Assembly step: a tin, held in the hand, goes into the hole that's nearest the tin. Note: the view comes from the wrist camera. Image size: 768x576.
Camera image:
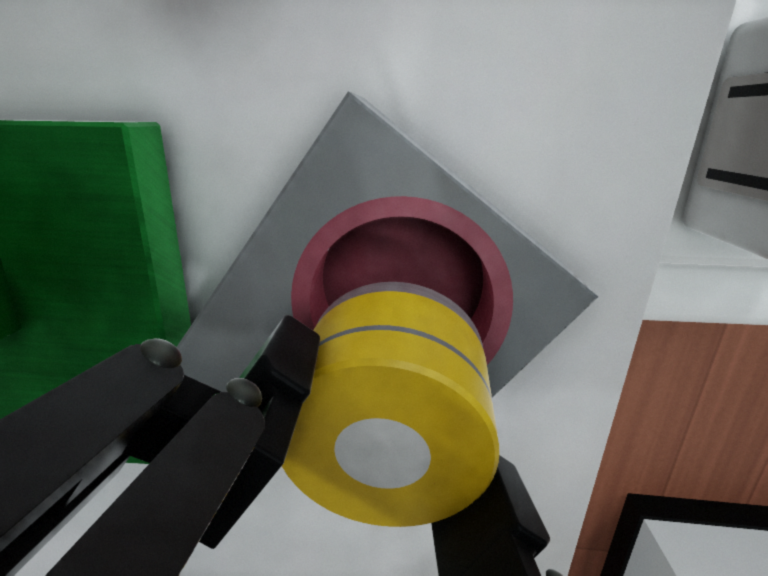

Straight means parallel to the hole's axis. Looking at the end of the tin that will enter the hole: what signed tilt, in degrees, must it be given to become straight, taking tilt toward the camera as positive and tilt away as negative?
-6°

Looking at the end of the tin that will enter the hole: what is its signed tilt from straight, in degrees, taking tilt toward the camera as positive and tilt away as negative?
6°

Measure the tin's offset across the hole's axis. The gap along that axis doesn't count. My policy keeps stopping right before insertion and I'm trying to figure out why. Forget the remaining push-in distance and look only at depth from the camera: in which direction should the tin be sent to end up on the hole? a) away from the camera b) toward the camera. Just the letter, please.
b

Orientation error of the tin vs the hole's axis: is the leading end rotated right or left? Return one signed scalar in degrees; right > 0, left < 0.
3
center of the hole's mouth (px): (400, 307)
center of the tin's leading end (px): (396, 358)
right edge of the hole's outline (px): (492, 314)
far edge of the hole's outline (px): (395, 386)
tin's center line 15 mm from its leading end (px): (389, 405)
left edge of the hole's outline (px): (309, 301)
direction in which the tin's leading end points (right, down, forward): [0.11, -0.45, 0.88]
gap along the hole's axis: 7.6 mm
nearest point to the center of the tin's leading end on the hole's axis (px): (399, 321)
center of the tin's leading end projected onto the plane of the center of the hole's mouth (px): (397, 341)
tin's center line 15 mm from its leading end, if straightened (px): (393, 398)
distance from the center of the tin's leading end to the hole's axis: 8.8 mm
